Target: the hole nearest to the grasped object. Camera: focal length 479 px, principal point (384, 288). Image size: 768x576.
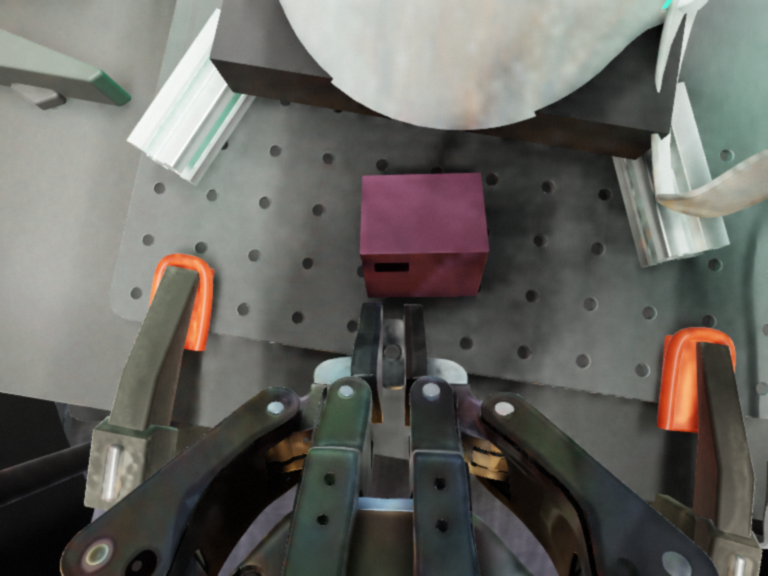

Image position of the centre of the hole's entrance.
(391, 267)

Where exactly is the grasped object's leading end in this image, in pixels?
(392, 319)

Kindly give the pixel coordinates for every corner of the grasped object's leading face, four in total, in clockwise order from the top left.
(378, 317), (405, 317), (405, 320), (379, 321)

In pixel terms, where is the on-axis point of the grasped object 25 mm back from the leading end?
(392, 387)

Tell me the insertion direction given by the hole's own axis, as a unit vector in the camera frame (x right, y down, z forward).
[0.01, -0.89, 0.46]

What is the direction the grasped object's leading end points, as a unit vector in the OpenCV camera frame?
[0.00, -0.94, 0.33]

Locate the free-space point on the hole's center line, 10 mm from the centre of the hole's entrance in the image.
(391, 290)

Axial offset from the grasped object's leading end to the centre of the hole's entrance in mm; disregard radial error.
18.5 mm

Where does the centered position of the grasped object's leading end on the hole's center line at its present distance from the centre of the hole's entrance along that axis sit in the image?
(391, 312)

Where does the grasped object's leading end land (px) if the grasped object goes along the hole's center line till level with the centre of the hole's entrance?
(392, 275)

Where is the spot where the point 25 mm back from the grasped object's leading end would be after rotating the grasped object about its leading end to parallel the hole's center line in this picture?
(392, 385)

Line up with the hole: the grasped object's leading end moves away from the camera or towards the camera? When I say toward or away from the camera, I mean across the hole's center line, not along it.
Towards

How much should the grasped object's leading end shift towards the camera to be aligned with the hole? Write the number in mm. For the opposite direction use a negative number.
6.5

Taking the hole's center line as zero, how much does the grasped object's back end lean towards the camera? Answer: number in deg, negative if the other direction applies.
-8

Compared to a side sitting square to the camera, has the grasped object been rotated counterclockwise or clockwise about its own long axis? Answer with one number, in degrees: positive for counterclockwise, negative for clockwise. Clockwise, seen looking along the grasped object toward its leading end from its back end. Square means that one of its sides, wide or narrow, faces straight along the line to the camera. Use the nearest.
1

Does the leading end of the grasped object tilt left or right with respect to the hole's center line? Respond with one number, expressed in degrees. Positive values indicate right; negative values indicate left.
0
